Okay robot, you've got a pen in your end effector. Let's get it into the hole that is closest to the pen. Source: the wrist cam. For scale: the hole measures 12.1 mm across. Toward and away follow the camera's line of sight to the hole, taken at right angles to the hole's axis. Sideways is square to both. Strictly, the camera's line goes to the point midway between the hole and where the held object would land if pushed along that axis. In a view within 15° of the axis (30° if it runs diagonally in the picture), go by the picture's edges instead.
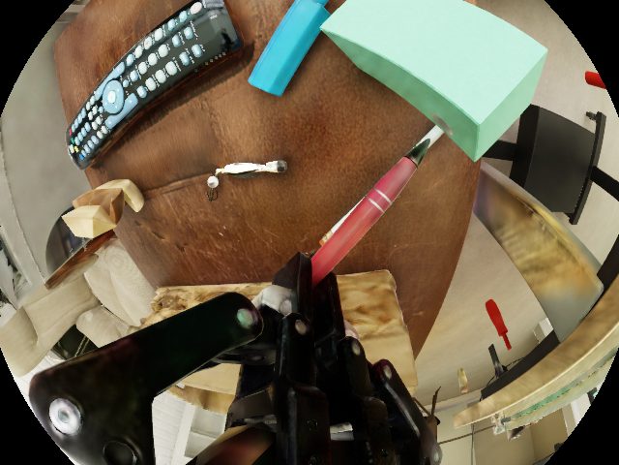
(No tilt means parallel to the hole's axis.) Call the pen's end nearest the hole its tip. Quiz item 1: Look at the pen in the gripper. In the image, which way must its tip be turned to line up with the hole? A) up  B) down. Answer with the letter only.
B
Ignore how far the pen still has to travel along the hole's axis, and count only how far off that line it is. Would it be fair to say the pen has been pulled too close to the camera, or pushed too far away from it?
pushed
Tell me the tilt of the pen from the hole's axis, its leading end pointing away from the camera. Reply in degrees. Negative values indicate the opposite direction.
18
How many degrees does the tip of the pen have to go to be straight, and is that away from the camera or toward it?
18°, toward the camera
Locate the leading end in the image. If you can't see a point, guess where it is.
(430, 137)
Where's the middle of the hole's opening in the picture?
(442, 124)
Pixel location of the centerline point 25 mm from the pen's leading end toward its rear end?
(399, 175)
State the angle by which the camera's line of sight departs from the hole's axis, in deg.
76
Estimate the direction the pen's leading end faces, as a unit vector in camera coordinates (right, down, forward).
[0.64, -0.74, -0.20]
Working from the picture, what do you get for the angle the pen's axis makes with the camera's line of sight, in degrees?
64
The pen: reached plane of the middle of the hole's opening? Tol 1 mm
no
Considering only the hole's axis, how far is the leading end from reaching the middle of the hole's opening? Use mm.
8 mm
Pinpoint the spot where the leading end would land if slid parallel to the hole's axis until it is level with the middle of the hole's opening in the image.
(441, 126)
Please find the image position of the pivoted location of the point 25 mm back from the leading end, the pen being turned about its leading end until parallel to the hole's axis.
(394, 173)
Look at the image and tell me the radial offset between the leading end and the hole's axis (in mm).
5
